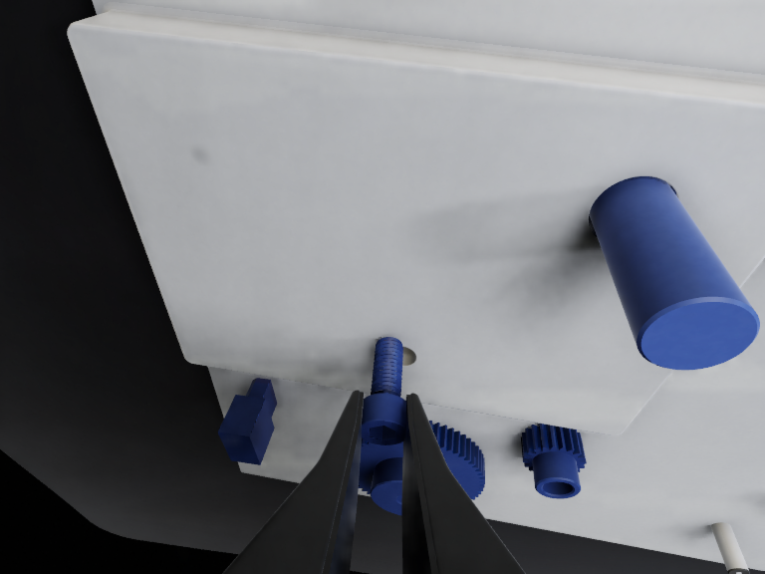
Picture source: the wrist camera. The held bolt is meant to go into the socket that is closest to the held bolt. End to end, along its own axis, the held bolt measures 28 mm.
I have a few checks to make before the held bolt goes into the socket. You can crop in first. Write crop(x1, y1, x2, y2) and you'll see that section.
crop(310, 280, 480, 450)
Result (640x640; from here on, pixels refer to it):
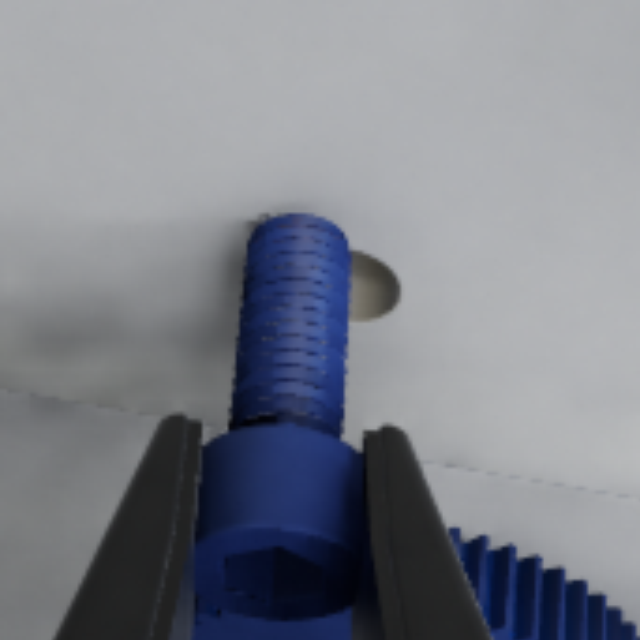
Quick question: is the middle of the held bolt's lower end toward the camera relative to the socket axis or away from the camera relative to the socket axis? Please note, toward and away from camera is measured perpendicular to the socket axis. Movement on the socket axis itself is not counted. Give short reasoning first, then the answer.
Leading end at (299, 246), socket at (344, 287)
Gap along the axis ≈ 1.1 mm
Pushed straight in, it lands at (301, 236)
Its miss has a component of 42.4 px toward the camera
Scale that way ≈ 8.12 px/mm
Offset = 42.4 / 8.12 = 5.2 mm
Answer: toward
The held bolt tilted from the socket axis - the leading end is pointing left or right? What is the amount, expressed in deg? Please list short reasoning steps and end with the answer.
Leading end at (299, 246)
20 mm back along its center line: (282, 470)
If it were straight, that would be at (259, 460)
The difference has a component of 25.2 px right
At about 14.22 px/mm, that's 25.2 / 14.22 = 1.8 mm
Its rear end leans asin(1.8 / 20) = 5° that way, so its leading end points left
Answer: left, 5 degrees
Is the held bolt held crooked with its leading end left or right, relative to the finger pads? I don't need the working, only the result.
right
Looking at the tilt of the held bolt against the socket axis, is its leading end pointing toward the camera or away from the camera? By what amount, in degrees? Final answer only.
toward, 2 degrees
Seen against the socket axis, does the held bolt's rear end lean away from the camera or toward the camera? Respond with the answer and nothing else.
away
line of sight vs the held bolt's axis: 52 degrees
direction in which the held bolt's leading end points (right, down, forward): [0.07, -0.69, 0.72]
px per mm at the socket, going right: 12.3
